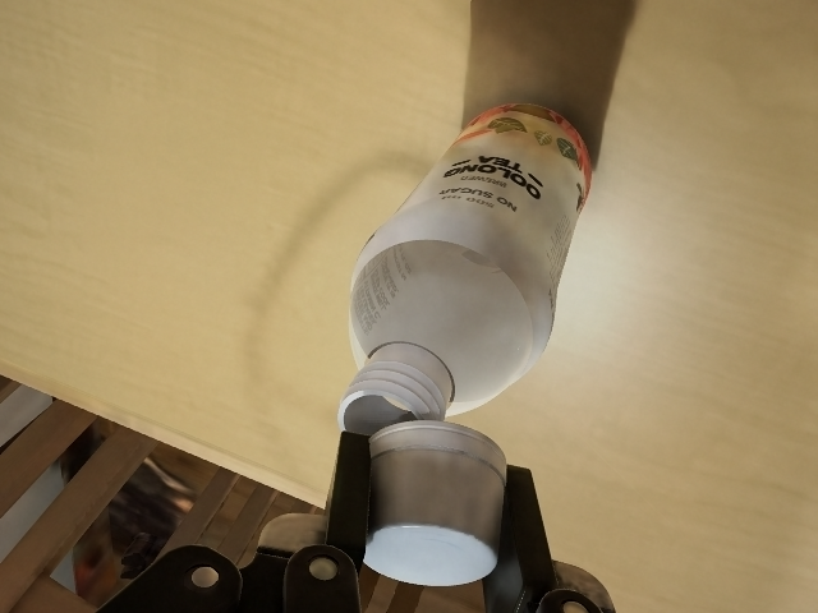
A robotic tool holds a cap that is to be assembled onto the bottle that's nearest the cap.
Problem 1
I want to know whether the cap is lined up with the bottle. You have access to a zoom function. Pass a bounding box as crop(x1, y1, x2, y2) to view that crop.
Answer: crop(280, 253, 640, 613)
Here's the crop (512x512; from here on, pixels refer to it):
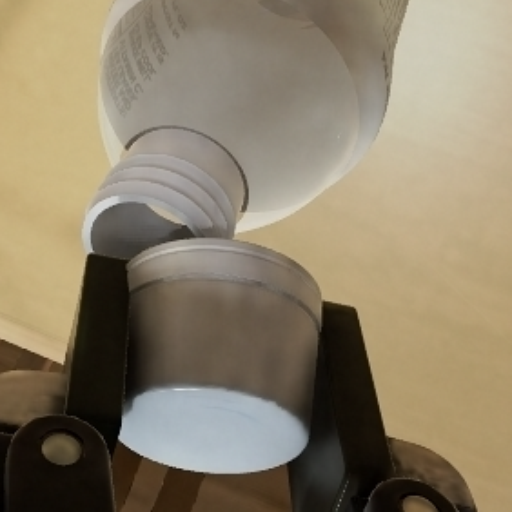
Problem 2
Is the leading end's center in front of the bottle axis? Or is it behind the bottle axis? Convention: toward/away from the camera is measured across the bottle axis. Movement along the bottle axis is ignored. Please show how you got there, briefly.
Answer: Leading end at [219, 294], bottle at [146, 251]
Gap along the axis ≈ 12.8 mm
Pushed straight on, it lands at [240, 244]
Its miss has a component of 47.5 px toward the viewer
Scale that way ≈ 4.14 px/mm
Offset = 47.5 / 4.14 = 11.5 mm
Final answer: In front
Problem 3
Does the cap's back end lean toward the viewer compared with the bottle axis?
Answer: No
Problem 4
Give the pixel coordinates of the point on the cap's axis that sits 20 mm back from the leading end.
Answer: [209, 413]
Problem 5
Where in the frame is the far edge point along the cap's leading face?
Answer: [188, 339]
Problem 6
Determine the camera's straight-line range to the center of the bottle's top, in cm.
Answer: 17.9 cm
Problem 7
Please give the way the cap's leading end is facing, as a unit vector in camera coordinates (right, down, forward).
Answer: [0.10, -0.72, 0.68]
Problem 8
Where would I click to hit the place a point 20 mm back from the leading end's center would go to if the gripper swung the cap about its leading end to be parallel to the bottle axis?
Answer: [180, 387]
